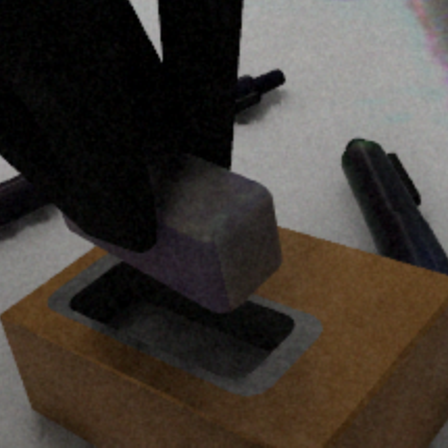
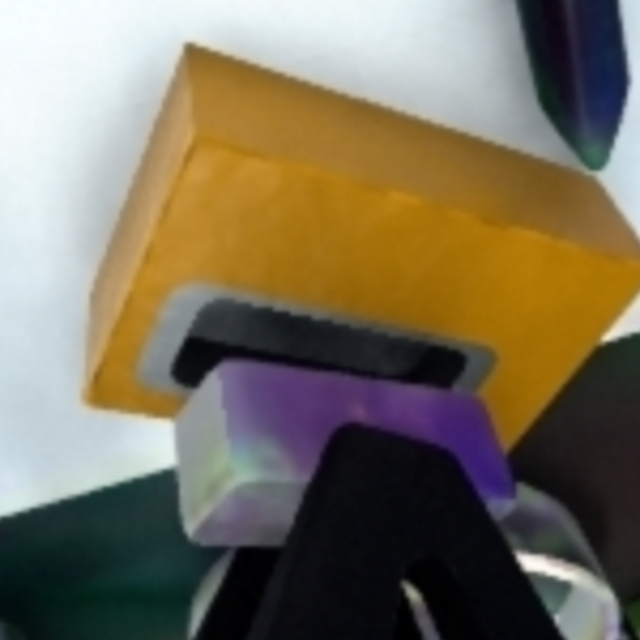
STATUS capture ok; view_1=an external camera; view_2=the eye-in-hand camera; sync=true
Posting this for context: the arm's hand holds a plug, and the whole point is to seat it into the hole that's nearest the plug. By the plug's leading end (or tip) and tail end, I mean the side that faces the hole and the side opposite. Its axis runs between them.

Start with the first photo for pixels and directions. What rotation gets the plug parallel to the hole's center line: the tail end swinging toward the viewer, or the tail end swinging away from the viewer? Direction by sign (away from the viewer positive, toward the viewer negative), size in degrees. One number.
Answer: 9
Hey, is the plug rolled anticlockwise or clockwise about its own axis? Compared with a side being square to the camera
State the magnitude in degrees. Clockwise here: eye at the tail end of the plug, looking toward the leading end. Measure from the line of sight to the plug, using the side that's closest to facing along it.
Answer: 35° anticlockwise
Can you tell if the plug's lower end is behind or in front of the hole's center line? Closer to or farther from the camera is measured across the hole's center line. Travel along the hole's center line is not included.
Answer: Behind
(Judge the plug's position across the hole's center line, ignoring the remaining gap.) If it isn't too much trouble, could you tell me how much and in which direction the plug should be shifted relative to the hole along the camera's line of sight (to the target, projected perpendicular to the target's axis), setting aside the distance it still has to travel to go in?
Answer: 4.2 mm toward the camera
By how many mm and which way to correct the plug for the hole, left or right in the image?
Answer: 1.6 mm left
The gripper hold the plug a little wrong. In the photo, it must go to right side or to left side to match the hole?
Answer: Left side
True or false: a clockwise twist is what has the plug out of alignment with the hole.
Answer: True
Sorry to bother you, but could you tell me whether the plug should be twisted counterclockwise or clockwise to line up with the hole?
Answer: Counterclockwise
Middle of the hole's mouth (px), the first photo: (176,312)
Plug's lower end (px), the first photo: (171,248)
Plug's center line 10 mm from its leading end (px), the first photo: (158,201)
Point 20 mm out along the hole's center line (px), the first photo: (151,208)
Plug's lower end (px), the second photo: (333,400)
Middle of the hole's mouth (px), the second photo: (324,368)
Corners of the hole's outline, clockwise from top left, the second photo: (205,294), (476,353), (421,428), (163,383)
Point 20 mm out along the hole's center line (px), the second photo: (352,496)
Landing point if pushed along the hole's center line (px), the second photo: (321,344)
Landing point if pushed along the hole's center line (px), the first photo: (182,295)
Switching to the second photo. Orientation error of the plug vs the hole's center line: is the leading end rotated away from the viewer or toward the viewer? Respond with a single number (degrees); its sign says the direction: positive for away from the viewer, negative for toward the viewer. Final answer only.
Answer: -9
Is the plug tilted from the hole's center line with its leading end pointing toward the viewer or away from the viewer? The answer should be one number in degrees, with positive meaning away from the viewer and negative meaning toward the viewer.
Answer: -9
